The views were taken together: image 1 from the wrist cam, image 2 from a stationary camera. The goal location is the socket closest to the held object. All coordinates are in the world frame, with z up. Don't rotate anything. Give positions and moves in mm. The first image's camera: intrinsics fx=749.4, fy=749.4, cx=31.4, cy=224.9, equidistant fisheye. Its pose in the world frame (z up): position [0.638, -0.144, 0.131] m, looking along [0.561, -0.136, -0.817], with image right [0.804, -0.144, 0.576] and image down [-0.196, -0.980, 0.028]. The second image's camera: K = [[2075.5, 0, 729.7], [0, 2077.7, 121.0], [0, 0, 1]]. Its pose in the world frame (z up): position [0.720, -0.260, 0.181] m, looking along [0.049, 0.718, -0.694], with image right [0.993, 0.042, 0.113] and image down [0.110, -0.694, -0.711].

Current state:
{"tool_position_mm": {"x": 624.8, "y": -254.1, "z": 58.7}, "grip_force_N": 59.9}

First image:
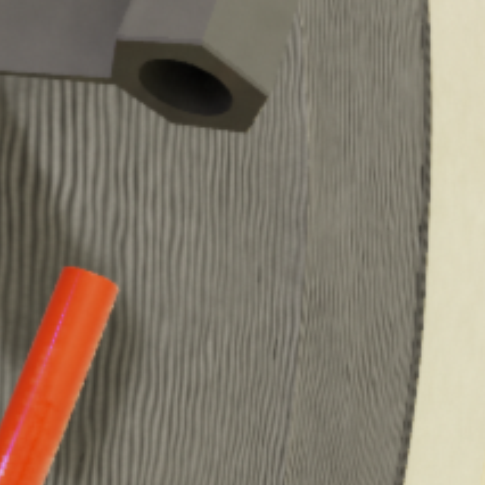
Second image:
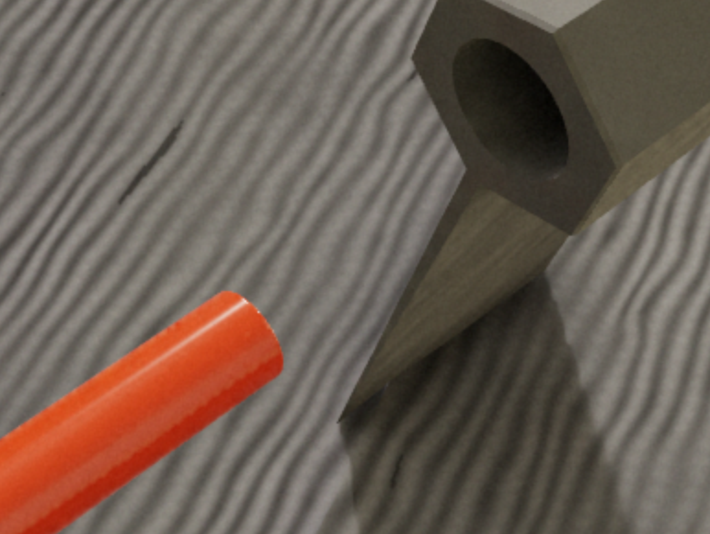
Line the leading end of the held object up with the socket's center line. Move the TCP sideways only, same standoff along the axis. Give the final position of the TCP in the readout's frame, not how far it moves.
{"x": 624.4, "y": -253.8, "z": 63.1}
